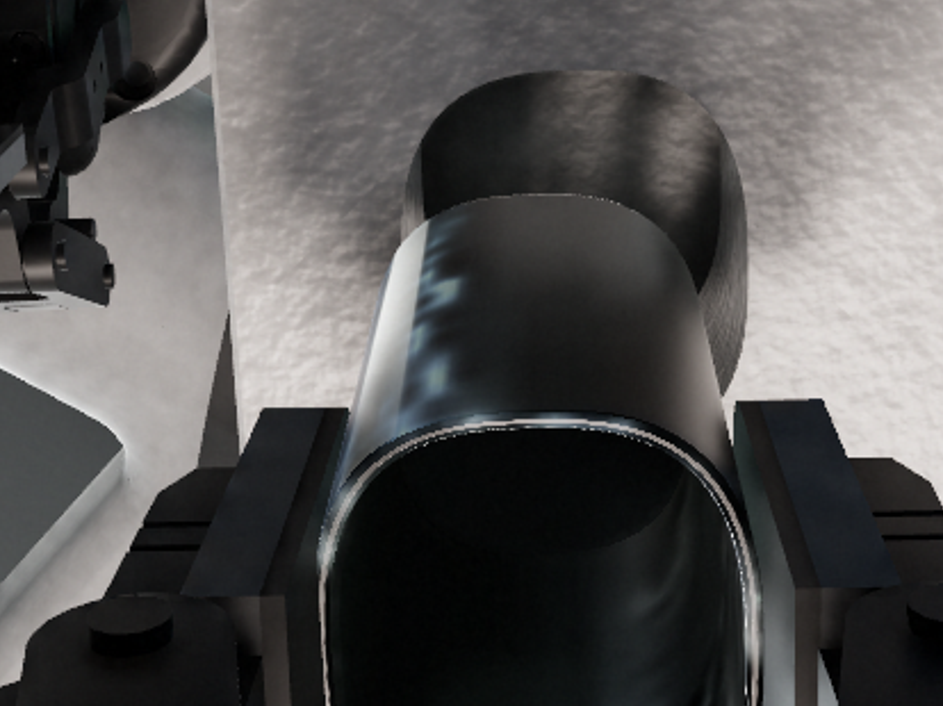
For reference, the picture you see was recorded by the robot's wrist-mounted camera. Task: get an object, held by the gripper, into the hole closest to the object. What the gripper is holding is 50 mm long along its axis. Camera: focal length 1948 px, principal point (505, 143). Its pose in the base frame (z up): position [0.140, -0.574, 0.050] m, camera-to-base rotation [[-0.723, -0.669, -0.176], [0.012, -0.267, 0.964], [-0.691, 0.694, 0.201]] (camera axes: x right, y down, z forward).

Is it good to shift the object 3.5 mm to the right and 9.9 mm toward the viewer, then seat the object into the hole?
Yes. It's already straight, so go ahead.
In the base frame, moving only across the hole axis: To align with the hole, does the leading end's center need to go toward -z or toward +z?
-z
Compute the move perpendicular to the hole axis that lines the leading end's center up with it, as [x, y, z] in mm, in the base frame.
[4.5, 0.0, -9.5]
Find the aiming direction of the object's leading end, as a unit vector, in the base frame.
[0.01, 1.00, -0.02]
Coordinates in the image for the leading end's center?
(539, 377)
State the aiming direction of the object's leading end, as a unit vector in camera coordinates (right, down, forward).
[0.02, -0.28, 0.96]
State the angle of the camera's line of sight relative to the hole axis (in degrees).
19
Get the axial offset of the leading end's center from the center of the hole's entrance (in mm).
2.2
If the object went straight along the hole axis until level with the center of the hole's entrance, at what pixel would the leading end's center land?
(539, 368)
